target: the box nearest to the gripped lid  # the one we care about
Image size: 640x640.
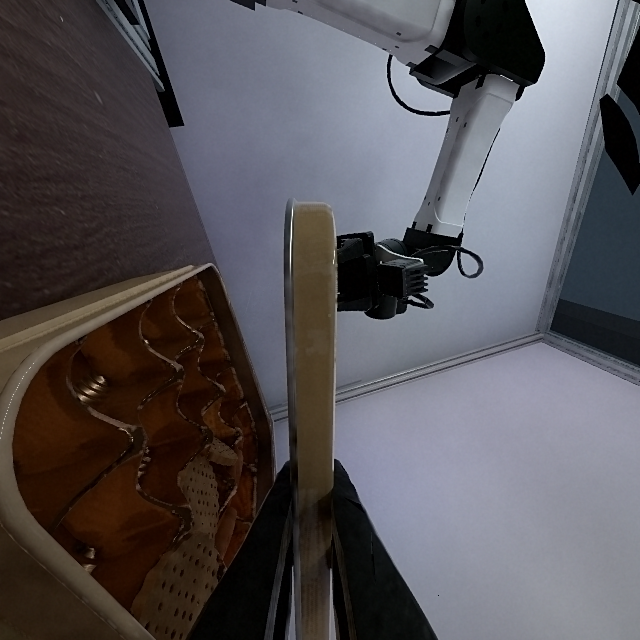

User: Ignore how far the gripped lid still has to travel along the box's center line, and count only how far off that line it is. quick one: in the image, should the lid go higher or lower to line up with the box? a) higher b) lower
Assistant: b
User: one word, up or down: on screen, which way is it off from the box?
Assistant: up
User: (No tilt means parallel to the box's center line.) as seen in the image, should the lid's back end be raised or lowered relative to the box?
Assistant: it should be raised.
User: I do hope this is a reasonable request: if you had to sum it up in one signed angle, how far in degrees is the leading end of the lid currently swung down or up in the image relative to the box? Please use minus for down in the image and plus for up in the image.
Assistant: +14.8°
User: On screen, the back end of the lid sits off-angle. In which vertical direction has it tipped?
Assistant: Down
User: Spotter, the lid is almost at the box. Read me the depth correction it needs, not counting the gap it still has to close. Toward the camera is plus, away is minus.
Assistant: +5.9 mm
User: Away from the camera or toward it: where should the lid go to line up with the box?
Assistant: Toward it
